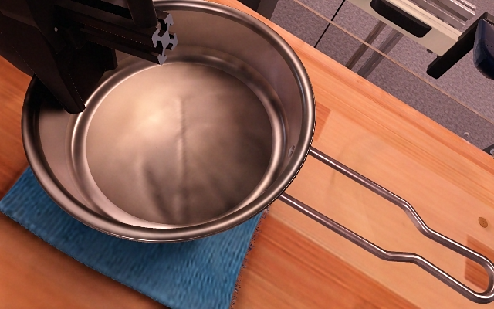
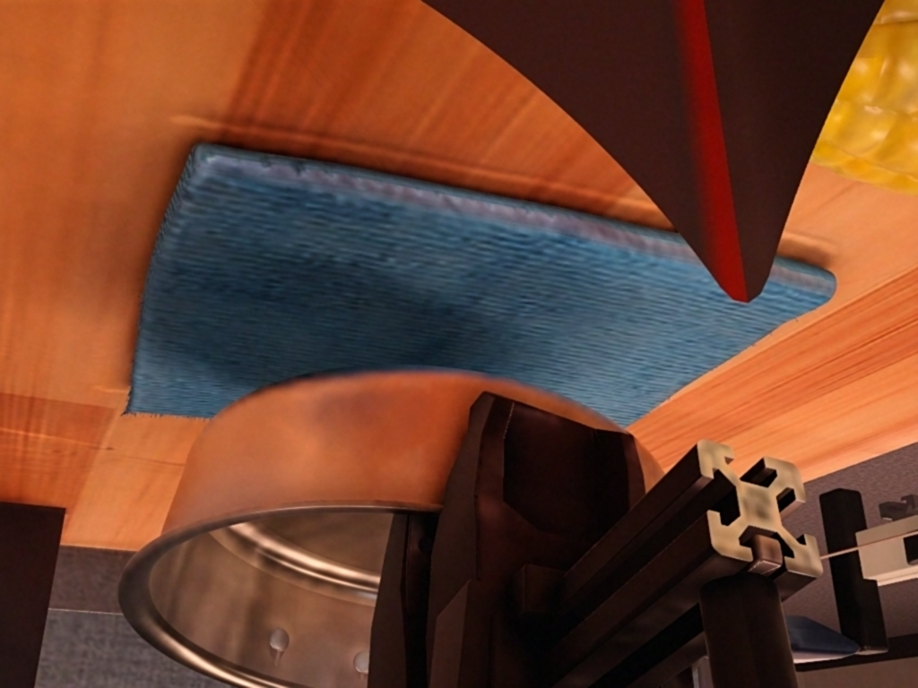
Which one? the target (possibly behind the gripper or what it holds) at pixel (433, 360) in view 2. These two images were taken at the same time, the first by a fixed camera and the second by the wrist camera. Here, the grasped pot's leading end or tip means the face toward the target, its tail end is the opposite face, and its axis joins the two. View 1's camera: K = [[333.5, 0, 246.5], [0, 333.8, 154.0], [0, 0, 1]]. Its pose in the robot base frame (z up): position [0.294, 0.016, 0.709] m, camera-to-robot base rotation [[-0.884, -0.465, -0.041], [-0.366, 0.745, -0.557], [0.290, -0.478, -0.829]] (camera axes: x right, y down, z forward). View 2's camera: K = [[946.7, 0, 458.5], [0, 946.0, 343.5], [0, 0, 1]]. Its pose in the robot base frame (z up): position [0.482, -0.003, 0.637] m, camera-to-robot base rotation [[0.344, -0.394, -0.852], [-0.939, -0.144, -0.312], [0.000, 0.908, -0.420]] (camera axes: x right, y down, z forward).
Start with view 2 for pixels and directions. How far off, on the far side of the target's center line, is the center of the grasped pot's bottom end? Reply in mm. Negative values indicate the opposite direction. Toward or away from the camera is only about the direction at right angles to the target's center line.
1.1
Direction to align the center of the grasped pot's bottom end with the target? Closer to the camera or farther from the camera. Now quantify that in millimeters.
Closer, 1.1 mm
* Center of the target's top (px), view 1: (172, 163)
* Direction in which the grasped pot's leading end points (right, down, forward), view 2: [0.07, -0.79, 0.60]
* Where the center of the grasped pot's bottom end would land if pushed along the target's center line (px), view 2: (432, 362)
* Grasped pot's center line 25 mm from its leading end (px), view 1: (175, 100)
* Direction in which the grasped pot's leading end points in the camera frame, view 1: [-0.07, 0.44, 0.89]
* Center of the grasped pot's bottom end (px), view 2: (431, 492)
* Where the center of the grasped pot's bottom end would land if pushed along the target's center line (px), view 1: (175, 164)
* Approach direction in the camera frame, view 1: [-0.29, 0.48, 0.83]
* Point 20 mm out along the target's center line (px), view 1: (177, 143)
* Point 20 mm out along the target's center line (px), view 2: (432, 456)
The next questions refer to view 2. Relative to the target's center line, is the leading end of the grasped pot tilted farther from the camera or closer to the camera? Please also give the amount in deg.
Farther, 12°
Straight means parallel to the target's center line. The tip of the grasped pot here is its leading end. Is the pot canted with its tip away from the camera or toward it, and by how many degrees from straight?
Tip away from the camera, 12°
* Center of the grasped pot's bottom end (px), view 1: (182, 135)
